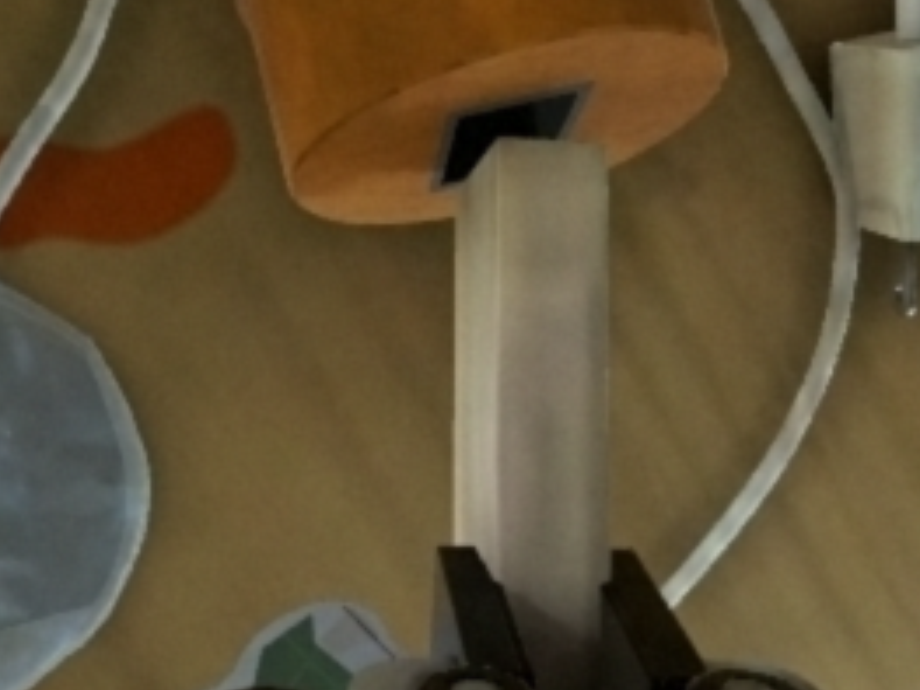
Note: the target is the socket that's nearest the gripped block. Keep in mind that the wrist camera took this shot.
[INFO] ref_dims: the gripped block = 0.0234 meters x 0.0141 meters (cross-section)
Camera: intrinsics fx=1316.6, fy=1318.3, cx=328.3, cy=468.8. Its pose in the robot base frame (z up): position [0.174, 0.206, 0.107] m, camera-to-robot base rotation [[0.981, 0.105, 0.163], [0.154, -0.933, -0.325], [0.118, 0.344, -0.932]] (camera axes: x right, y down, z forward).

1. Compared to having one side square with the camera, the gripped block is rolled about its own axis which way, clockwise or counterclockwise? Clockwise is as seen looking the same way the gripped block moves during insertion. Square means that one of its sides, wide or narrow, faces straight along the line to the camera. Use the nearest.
clockwise
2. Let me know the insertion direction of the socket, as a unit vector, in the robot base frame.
[-0.30, 0.83, -0.47]
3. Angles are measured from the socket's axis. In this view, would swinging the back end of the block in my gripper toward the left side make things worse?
Yes
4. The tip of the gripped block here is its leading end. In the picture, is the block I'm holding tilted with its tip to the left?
No
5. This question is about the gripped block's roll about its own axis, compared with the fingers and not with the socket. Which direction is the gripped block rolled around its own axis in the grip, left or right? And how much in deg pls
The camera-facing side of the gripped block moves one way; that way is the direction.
right, 6 degrees
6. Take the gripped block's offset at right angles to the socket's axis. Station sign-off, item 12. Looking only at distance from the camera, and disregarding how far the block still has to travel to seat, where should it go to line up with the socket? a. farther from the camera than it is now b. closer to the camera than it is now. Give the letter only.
a
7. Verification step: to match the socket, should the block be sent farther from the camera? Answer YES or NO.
YES
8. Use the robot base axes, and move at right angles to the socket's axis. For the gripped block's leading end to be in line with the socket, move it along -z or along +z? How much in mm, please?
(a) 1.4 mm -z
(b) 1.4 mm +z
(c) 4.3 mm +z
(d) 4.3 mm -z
d
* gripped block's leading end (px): (526, 167)
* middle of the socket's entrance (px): (505, 141)
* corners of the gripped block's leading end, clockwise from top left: (496, 135), (608, 141), (552, 196), (454, 191)
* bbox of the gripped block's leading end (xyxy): [454, 135, 608, 196]
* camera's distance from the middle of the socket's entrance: 18.5 cm
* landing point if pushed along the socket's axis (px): (515, 126)
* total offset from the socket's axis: 4.9 mm
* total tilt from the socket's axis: 14 degrees
